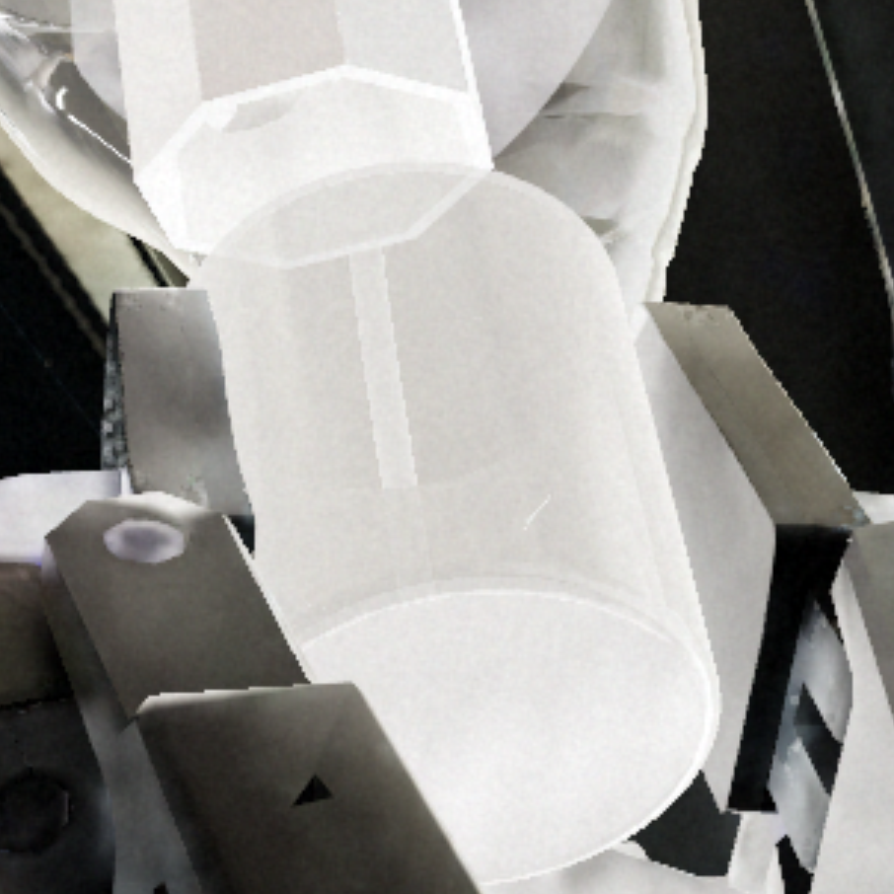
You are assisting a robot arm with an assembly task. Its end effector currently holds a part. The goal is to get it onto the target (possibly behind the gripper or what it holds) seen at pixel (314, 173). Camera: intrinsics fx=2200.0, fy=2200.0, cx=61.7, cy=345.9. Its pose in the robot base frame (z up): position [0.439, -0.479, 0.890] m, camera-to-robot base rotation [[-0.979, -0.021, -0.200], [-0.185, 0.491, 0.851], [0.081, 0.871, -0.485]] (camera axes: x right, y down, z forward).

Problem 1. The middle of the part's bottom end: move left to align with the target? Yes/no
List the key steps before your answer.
Leading end at [395, 340], target at [314, 173]
Gap along the axis ≈ 15.6 mm
Pushed straight on, it lands at [366, 178]
Its miss has a component of 50.5 px right
Scale that way ≈ 12.12 px/mm
Offset = 50.5 / 12.12 = 4.2 mm
Final answer: Yes
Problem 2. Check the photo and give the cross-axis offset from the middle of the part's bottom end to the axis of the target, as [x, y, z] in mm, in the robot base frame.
[4.7, -0.4, 0.0]
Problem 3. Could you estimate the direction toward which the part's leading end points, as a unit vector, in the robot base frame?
[-0.13, 0.31, -0.94]
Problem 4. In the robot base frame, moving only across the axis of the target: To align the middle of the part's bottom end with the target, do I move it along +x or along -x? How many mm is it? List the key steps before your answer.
Move right ≈ -4.2 mm, along [-0.93, -0.38, 0.00]
Move farther from the camera ≈ -2.2 mm, along [-0.38, 0.93, 0.00]
x: -4.2 × -0.93 + -2.2 × -0.38 = 4.7 mm
Final answer: 4.7 mm +x
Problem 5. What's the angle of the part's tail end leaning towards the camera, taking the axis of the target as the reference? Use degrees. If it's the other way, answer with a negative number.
20
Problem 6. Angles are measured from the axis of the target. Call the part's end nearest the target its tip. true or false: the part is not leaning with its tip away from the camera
false
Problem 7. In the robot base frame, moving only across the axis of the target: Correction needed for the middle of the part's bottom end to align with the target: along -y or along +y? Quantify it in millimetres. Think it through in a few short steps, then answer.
Move right ≈ -4.2 mm, along [-0.93, -0.38, 0.00]
Move farther from the camera ≈ -2.2 mm, along [-0.38, 0.93, 0.00]
y: -4.2 × -0.38 + -2.2 × 0.93 = -0.5 mm
Final answer: 0.5 mm -y
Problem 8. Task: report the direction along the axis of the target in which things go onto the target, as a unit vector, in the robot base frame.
[0.00, 0.00, -1.00]
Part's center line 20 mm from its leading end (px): [428, 520]
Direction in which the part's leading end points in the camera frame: [-0.01, -0.66, 0.75]
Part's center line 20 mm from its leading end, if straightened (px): [436, 570]
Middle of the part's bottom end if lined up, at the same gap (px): [341, 336]
